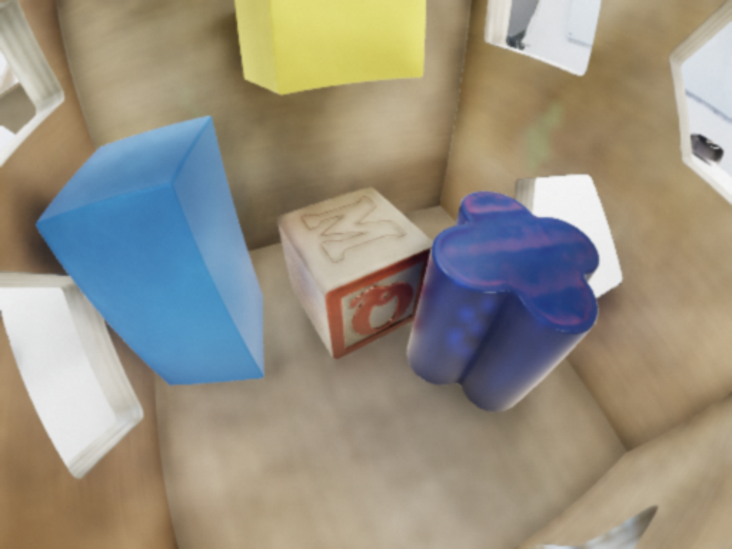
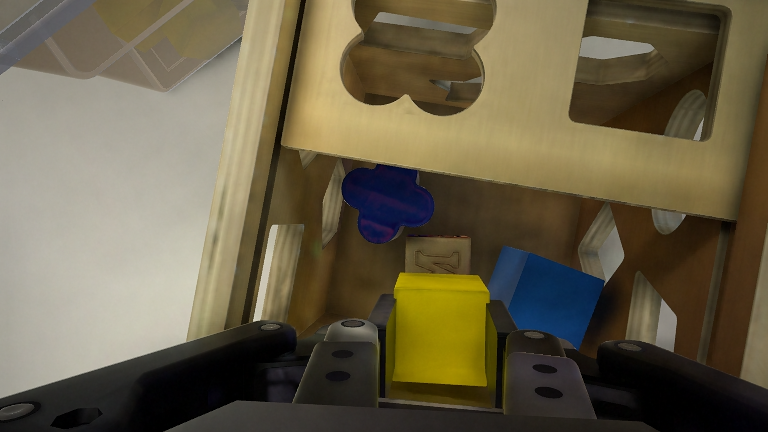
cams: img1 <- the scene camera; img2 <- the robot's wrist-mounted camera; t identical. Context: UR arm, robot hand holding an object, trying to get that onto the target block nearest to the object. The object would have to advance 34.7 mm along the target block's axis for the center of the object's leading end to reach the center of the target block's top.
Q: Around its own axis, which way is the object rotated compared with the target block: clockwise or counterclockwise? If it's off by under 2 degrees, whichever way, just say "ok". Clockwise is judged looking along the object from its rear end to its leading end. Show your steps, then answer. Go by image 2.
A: Across its leading end, its midline runs from (398, 311) to (477, 314)
Matched to the target block, that would run from (398, 311) to (477, 314)
So it's rolled about 0°
So: ok
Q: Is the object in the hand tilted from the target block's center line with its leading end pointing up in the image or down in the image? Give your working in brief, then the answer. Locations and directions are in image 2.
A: Leading end at (437, 312)
20 mm back along its center line: (439, 328)
If it were straight, that would be at (439, 324)
The difference has a component of 3.7 px down in the image
At about 2.99 px/mm, that's 3.7 / 2.99 = 1.2 mm
Its rear end leans asin(1.2 / 20) = 3° that way, so its leading end points up in the image
So: Up
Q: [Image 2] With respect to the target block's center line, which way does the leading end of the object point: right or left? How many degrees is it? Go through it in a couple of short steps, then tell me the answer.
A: Leading end at (437, 312)
20 mm back along its center line: (439, 328)
If it were straight, that would be at (439, 324)
The difference has a component of 0.2 px left
At about 3.0 px/mm, that's 0.2 / 3.0 = 0.1 mm
Its rear end leans asin(0.1 / 20) = 0° that way
So: 0 degrees
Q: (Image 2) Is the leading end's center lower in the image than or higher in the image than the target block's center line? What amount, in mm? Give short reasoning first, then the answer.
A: Leading end at (437, 312), target block at (437, 269)
Gap along the axis ≈ 34.7 mm
Pushed straight on, it lands at (436, 297)
Its miss has a component of 28.1 px down in the image
Scale that way ≈ 2.19 px/mm
Offset = 28.1 / 2.19 = 12.8 mm
So: Lower, 12.8 mm
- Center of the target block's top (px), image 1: (352, 228)
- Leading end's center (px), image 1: (325, 74)
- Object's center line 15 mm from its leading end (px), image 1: (322, 8)
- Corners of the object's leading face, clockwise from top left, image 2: (399, 272), (479, 275), (476, 353), (397, 349)
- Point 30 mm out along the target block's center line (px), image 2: (439, 277)
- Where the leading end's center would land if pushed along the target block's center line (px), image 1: (331, 201)
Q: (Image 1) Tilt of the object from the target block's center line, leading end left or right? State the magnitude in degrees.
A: Right, 1 degree
